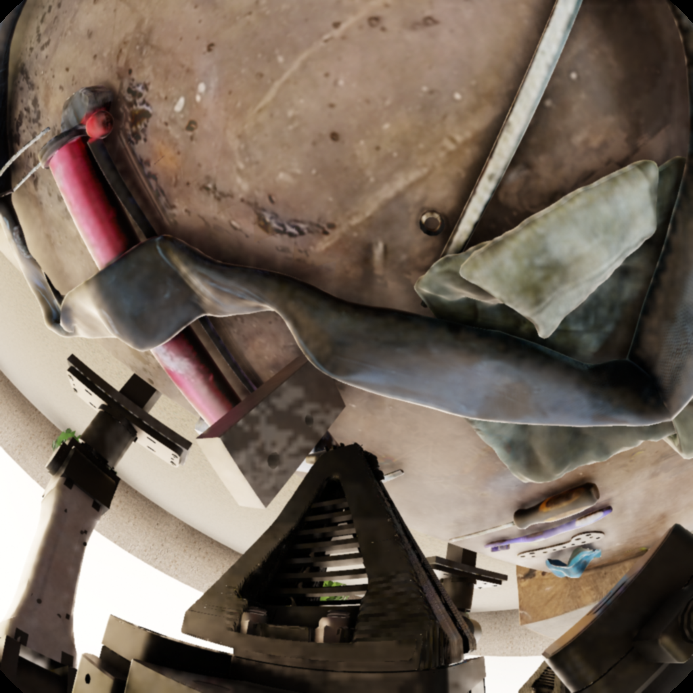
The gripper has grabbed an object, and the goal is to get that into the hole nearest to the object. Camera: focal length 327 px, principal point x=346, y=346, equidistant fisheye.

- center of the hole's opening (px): x=273, y=460
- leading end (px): x=308, y=459
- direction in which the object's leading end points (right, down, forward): [-0.83, 0.26, 0.49]
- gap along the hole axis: 22.9 mm
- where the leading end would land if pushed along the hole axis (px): x=268, y=460
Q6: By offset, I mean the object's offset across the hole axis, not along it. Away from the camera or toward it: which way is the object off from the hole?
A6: toward
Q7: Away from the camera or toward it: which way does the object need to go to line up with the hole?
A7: away
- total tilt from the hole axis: 1°
